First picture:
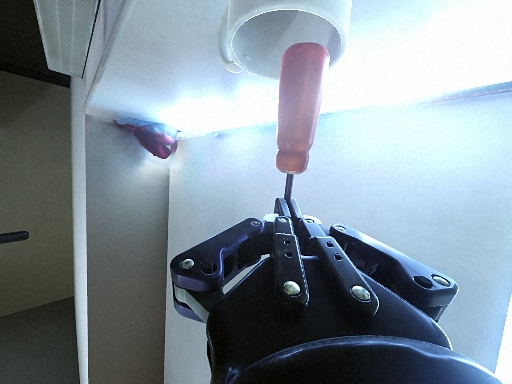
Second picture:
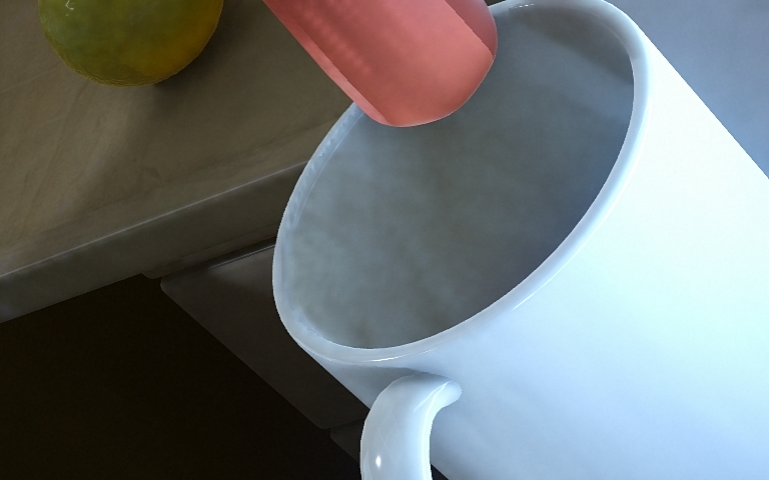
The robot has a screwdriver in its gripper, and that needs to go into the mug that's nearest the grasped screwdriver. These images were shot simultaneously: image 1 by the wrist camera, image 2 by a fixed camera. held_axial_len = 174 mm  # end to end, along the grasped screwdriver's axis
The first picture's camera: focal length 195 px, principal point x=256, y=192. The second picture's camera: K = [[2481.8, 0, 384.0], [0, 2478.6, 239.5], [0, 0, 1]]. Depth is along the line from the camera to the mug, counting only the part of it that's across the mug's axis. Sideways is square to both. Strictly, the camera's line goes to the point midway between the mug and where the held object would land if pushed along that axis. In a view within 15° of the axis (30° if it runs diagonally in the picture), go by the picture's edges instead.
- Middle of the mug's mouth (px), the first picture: x=284, y=54
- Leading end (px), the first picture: x=305, y=51
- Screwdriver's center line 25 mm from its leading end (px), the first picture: x=301, y=90
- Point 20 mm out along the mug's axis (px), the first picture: x=282, y=80
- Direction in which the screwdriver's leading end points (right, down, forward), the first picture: [0.08, -0.96, -0.25]
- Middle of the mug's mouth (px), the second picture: x=451, y=169
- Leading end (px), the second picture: x=434, y=66
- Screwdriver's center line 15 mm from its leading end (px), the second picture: x=395, y=24
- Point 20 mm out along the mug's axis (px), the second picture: x=391, y=107
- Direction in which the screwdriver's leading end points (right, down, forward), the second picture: [0.53, 0.50, 0.69]
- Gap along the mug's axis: 8 mm
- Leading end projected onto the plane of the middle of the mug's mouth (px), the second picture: x=457, y=90
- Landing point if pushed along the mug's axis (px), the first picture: x=307, y=39
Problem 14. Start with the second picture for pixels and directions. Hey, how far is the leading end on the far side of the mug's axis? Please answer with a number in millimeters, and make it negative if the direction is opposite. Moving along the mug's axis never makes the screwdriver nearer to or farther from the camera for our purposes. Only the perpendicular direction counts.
19
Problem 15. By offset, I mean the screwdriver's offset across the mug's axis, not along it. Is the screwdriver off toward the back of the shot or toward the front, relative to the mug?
Toward the back
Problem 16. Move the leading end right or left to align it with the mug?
Left
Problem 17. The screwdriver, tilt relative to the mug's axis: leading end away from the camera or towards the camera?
Away
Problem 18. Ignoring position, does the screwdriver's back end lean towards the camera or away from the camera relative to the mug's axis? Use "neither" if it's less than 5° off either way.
Towards
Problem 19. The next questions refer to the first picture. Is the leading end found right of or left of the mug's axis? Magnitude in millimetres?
16 mm right
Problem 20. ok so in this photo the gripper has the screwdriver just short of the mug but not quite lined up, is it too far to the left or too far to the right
too far to the right
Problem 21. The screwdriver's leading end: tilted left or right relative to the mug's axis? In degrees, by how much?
1.7° right
